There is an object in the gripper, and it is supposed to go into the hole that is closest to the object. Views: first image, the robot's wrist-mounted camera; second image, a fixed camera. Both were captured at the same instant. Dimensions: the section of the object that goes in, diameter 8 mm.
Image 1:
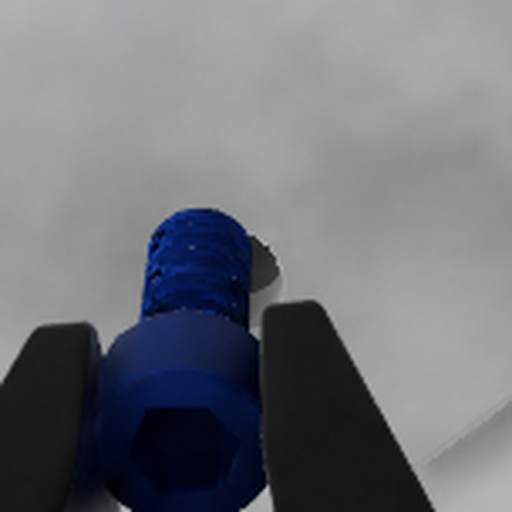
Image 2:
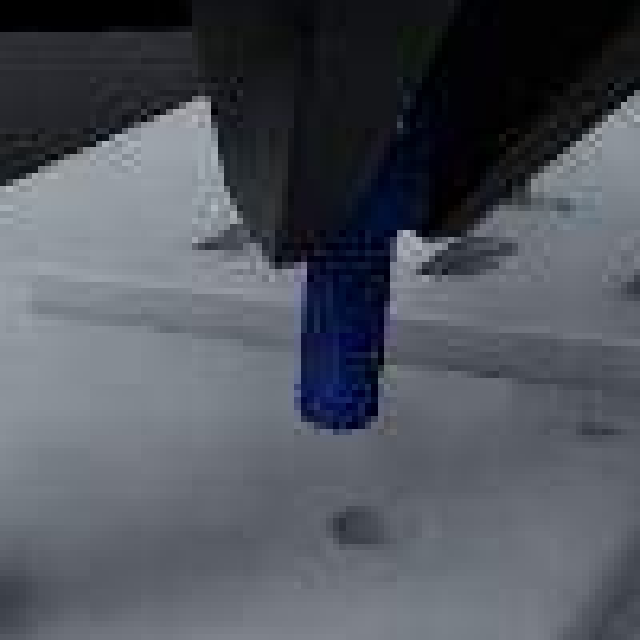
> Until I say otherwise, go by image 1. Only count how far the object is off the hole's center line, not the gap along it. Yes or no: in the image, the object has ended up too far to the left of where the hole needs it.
Yes
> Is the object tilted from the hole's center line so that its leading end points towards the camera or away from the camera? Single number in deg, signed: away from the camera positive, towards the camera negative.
-8
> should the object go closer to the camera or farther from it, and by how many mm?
farther from the camera, 5.6 mm
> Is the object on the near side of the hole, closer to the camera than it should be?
Yes
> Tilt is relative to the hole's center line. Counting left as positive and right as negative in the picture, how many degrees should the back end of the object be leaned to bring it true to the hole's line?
6°
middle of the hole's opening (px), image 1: (228, 282)
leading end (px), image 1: (200, 250)
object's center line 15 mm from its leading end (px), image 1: (192, 348)
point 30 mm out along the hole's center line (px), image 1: (190, 427)
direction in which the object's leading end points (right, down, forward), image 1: [0.01, -0.50, 0.86]
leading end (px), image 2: (336, 409)
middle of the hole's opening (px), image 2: (376, 524)
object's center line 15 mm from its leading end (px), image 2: (349, 264)
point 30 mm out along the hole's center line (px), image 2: (368, 216)
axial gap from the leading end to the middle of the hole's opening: 10.0 mm
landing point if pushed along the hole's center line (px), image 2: (340, 502)
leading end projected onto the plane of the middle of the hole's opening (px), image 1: (212, 211)
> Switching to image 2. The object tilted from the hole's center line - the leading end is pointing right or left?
left
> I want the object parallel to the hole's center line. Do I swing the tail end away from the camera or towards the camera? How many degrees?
7 degrees away
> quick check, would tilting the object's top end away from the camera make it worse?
no
